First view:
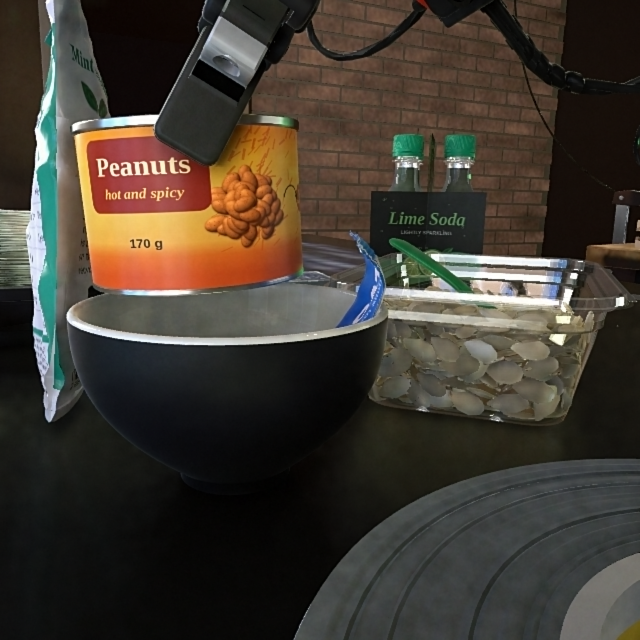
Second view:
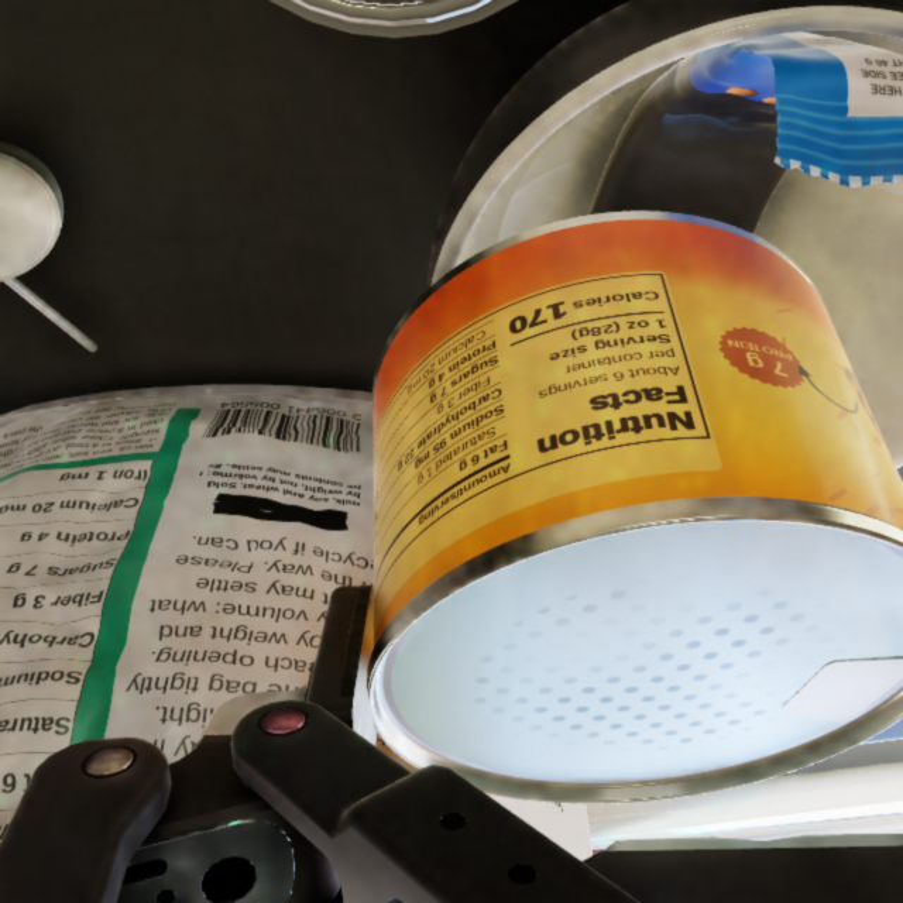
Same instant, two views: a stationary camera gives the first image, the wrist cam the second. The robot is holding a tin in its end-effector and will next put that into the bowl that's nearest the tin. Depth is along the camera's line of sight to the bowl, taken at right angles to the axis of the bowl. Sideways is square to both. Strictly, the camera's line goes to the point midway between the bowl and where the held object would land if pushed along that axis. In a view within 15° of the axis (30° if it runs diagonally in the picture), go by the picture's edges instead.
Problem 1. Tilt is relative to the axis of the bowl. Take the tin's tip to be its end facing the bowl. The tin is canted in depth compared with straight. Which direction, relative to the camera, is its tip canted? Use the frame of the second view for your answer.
Toward the camera
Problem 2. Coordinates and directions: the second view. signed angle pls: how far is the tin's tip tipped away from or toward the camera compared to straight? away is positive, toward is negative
-3°
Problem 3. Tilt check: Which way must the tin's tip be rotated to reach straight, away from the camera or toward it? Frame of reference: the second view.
The tip must be rotated 3° away from the camera.
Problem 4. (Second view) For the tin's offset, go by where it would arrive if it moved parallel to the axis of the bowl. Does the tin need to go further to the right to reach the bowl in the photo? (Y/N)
Y
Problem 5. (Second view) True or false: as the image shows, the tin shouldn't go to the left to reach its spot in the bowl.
True
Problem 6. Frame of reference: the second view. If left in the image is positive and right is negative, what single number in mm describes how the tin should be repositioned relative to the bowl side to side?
-28 mm
